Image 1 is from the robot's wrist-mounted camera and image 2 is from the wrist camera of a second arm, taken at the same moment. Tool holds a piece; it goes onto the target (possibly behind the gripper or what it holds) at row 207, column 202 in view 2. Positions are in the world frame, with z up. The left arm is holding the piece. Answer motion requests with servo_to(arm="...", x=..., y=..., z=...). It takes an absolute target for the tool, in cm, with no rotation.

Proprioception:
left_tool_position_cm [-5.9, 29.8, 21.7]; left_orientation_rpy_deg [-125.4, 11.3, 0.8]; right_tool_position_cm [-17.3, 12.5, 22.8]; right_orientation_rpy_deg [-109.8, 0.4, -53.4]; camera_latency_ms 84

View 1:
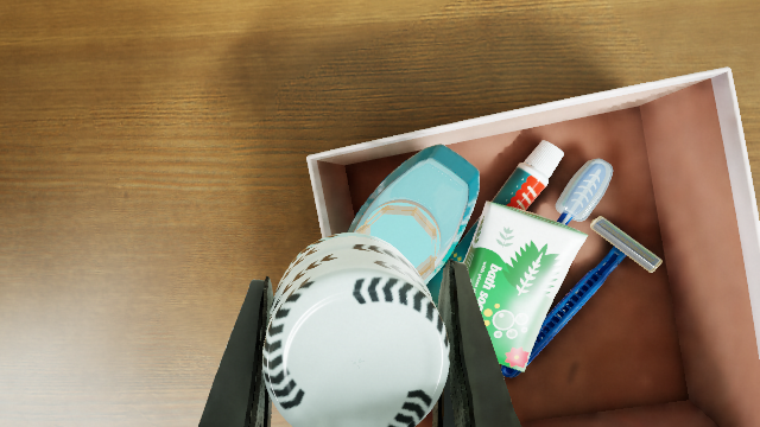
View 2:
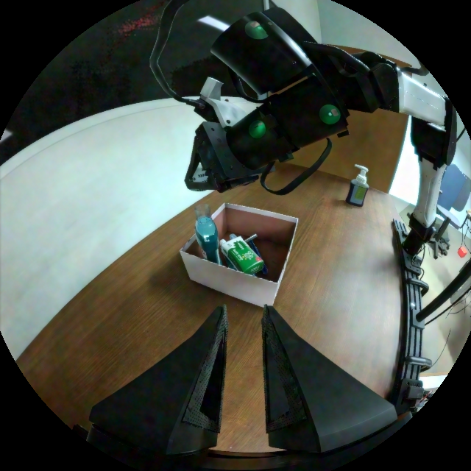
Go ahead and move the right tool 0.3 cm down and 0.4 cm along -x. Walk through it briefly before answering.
Now at [-17.3, 12.5, 22.8]
Move by [-0.4, 0.0, -0.3]
x: -17.3 - 0.4 = -17.7
y: 12.5 + 0.0 = 12.5
z: 22.8 - 0.3 = 22.5
=> servo_to(arm="right", x=-17.7, y=12.5, z=22.5)

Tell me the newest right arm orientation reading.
[-109.8, 0.4, -53.4]
